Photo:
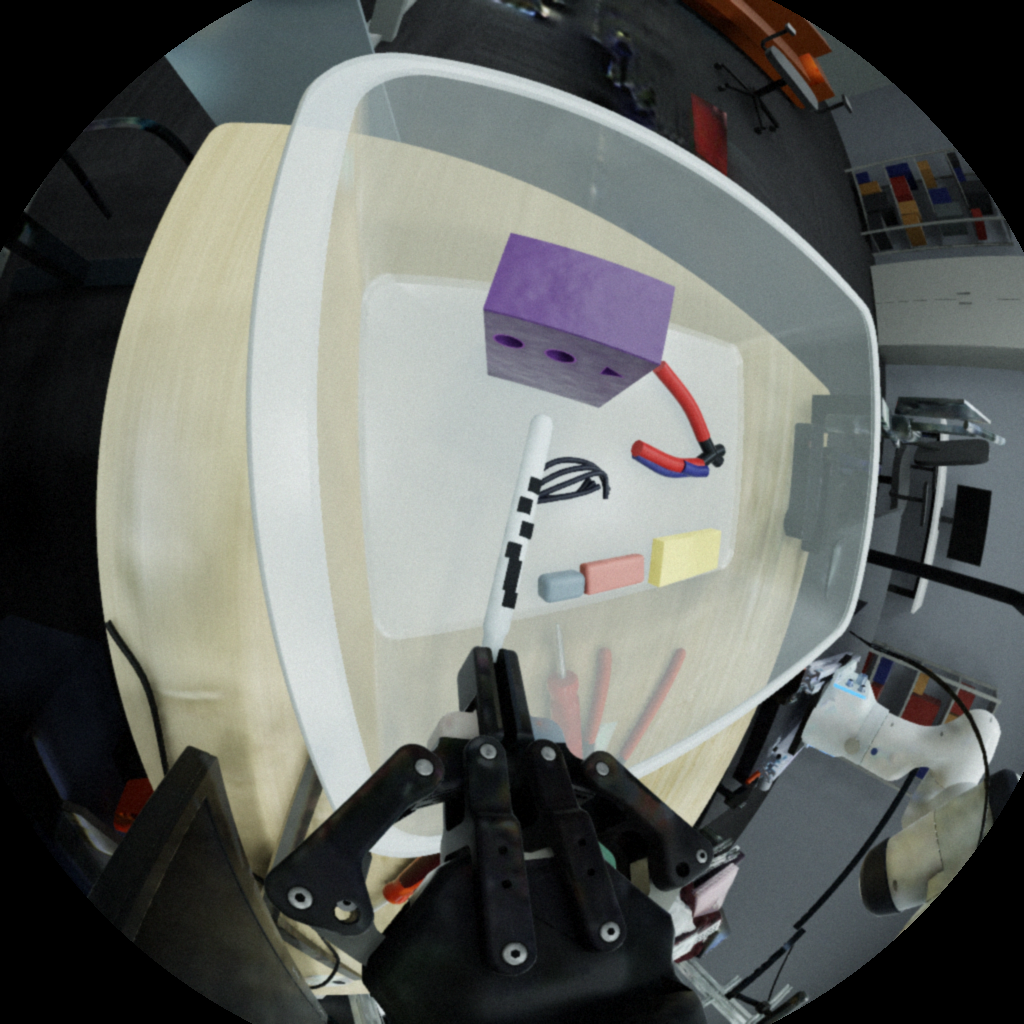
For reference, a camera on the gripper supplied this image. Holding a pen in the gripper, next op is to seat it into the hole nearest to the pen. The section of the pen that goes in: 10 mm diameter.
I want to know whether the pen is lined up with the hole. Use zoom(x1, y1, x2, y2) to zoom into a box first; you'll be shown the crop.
zoom(410, 300, 630, 520)
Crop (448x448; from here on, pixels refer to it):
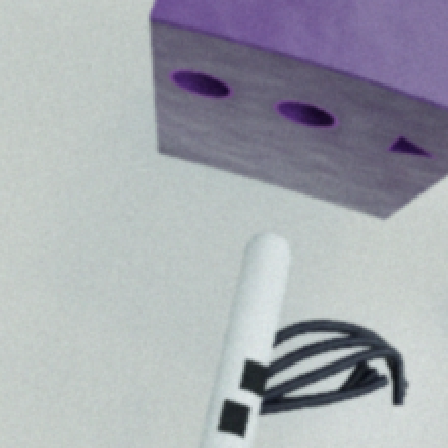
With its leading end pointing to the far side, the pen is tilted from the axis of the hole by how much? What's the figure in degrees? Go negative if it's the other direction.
18.2
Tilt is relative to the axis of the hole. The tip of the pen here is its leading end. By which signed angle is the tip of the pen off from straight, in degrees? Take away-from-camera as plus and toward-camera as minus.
+18.2°
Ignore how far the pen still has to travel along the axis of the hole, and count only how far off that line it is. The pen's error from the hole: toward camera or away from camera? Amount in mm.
Away from camera, 2.3 mm.
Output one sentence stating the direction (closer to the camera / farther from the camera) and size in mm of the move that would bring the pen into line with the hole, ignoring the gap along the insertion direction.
Move it 2.3 mm closer to the camera.
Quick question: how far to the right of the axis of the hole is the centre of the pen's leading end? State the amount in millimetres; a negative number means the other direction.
-0.1
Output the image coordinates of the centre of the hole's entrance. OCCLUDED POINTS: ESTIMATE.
[306, 114]
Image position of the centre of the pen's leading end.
[270, 242]
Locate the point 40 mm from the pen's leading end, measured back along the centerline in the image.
[230, 421]
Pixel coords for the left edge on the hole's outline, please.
[277, 106]
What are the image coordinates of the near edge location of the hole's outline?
[308, 104]
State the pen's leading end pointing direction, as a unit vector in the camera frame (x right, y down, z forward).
[0.22, -0.94, 0.26]
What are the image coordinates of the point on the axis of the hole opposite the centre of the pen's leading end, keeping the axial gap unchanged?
[270, 240]
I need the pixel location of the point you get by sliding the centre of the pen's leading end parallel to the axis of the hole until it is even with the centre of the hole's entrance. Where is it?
[304, 118]
